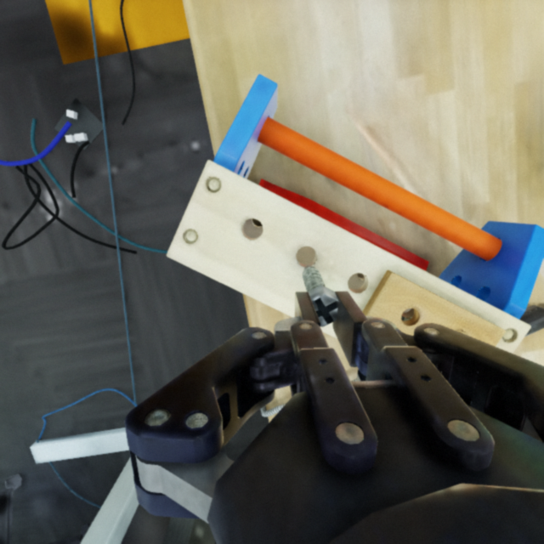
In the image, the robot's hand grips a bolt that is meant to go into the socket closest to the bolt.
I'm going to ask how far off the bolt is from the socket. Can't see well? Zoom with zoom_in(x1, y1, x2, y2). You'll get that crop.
zoom_in(250, 220, 350, 320)
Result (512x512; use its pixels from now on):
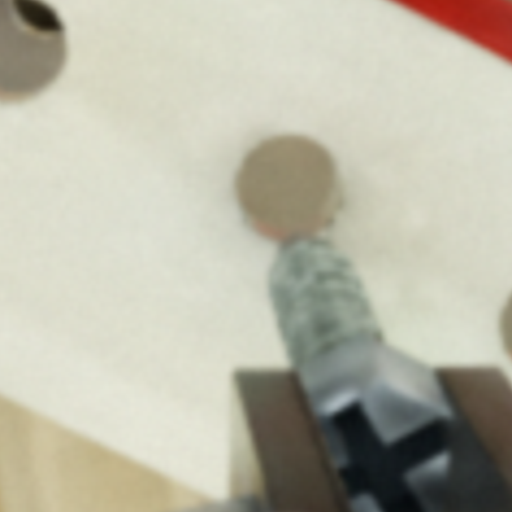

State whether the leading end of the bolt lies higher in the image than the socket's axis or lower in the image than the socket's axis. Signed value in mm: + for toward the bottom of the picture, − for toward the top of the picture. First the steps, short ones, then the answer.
Leading end at (303, 256), socket at (289, 188)
Gap along the axis ≈ 10.1 mm
Pushed straight in, it lands at (296, 240)
Its miss has a component of 52.3 px toward the bottom of the picture
Scale that way ≈ 7.52 px/mm
Offset = 52.3 / 7.52 = 7.0 mm
Final answer: 7.0

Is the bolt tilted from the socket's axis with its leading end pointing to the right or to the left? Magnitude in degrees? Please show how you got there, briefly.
Leading end at (303, 256)
50 mm back along its center line: (374, 462)
If it were straight, that would be at (354, 361)
The difference has a component of 25.0 px to the right
At about 10.21 px/mm, that's 25.0 / 10.21 = 2.4 mm
Its back end leans asin(2.4 / 50) = 3° that way, so its leading end points to the left
Final answer: 3° left

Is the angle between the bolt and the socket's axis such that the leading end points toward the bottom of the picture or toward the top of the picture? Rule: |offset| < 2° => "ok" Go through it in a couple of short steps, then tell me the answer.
Leading end at (303, 256)
50 mm back along its center line: (374, 462)
If it were straight, that would be at (354, 361)
The difference has a component of 103.7 px toward the bottom of the picture
At about 9.87 px/mm, that's 103.7 / 9.87 = 10.5 mm
Its back end leans asin(10.5 / 50) = 12° that way, so its leading end points toward the top of the picture
Final answer: up
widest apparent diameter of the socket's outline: 108 px
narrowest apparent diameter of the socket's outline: 104 px
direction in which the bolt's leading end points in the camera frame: [-0.04, -0.41, 0.91]
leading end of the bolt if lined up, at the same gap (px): (296, 201)
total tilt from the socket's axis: 12°
